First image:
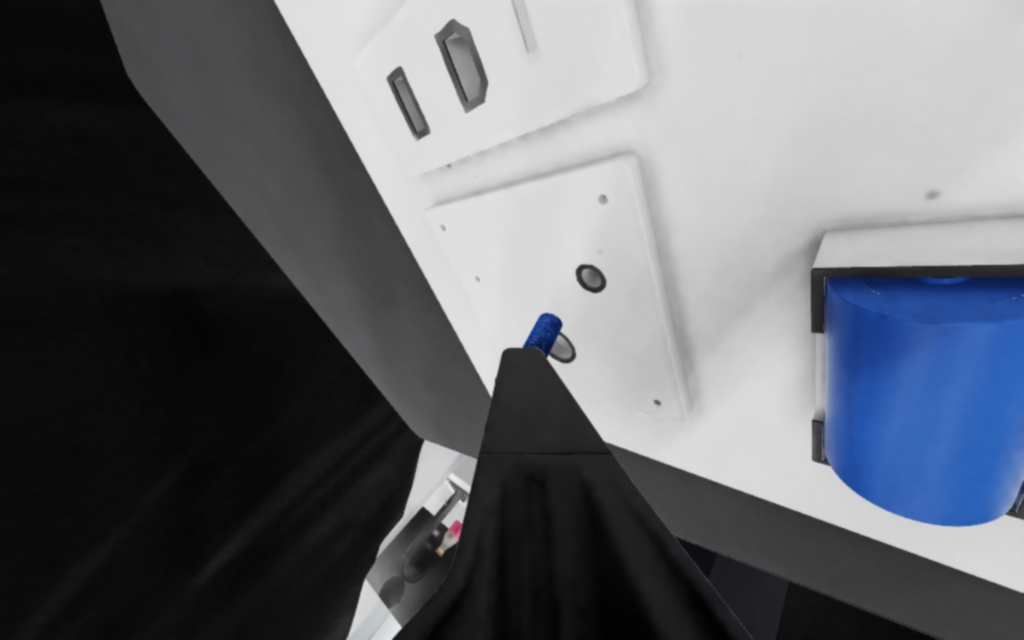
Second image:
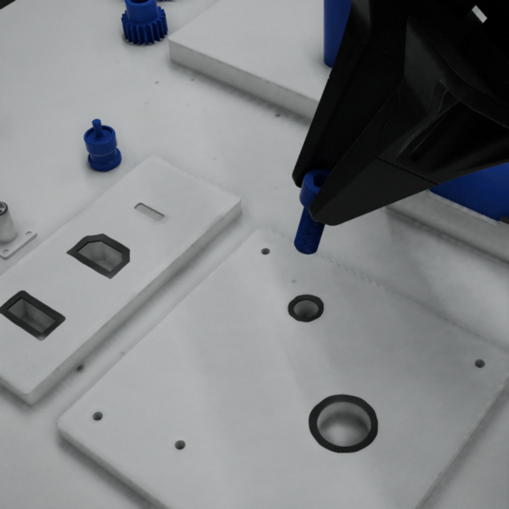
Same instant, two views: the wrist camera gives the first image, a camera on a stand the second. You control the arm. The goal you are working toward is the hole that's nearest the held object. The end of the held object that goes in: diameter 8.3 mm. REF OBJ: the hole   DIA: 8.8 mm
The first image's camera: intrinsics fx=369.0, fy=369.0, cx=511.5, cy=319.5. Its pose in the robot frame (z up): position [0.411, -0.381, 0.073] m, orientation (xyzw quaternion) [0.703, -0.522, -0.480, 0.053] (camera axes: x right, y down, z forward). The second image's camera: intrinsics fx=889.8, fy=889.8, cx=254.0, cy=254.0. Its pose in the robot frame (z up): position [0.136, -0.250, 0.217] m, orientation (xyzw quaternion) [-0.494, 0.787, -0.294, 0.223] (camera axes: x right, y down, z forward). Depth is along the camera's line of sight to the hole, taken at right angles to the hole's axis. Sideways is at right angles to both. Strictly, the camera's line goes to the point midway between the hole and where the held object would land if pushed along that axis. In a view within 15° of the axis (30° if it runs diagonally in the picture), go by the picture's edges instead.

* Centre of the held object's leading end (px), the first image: [550, 321]
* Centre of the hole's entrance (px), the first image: [590, 278]
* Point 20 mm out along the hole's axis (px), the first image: [561, 308]
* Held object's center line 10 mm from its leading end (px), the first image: [539, 343]
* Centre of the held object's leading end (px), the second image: [305, 246]
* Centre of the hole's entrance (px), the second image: [306, 308]
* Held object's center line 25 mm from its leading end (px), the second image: [321, 189]
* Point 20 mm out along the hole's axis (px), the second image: [304, 270]
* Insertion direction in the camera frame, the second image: [0.06, 0.68, 0.73]
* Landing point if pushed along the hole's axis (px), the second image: [307, 302]
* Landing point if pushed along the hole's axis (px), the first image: [595, 275]
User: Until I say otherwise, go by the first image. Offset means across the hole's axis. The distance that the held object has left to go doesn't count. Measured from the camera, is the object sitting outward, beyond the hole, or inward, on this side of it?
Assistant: Inward
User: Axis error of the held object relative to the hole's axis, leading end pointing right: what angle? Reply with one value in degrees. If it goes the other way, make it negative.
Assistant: -12
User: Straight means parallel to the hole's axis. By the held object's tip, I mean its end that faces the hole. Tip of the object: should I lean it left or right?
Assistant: Right.
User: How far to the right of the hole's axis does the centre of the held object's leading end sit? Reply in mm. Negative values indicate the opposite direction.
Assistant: 0.5
